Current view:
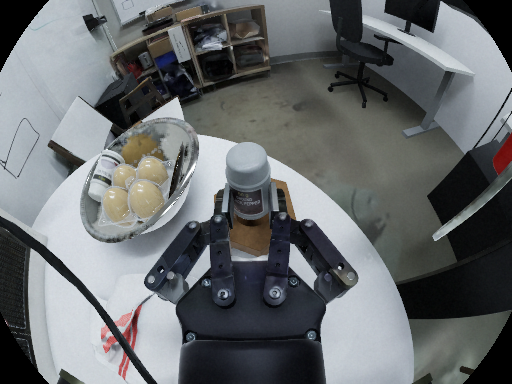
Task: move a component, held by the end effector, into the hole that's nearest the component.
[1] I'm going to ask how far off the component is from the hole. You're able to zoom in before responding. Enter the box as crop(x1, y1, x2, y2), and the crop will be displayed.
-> crop(210, 140, 320, 250)
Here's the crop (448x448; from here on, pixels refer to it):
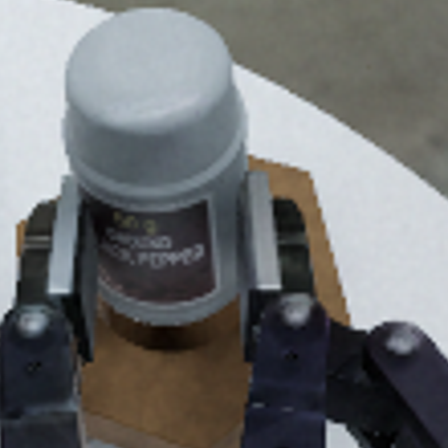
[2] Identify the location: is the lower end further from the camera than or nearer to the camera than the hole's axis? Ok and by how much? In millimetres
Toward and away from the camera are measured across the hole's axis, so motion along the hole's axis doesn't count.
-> Further, 0.1 mm
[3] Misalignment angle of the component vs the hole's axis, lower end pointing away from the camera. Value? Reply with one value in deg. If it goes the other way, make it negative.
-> -0.6
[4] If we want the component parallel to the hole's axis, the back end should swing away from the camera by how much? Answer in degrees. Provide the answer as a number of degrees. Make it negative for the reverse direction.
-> -0.6
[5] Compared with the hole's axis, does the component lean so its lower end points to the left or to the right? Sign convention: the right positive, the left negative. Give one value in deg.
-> -3.7
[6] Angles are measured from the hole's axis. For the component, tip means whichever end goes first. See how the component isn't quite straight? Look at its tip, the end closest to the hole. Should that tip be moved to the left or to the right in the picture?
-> Right
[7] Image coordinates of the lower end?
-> (170, 247)
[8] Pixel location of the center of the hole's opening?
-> (173, 273)
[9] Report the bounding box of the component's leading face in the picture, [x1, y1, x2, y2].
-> [84, 176, 257, 326]
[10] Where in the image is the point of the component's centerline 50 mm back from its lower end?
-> (155, 123)
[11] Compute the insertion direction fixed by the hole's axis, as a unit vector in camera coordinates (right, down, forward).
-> [0.10, 0.51, 0.85]
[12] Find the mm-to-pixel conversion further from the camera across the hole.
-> 3.3
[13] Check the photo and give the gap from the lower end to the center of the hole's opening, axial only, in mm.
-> 14.7 mm
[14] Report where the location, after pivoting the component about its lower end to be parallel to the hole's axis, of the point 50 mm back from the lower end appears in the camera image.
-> (140, 129)
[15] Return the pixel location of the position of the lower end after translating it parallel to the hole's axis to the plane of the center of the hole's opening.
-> (176, 273)
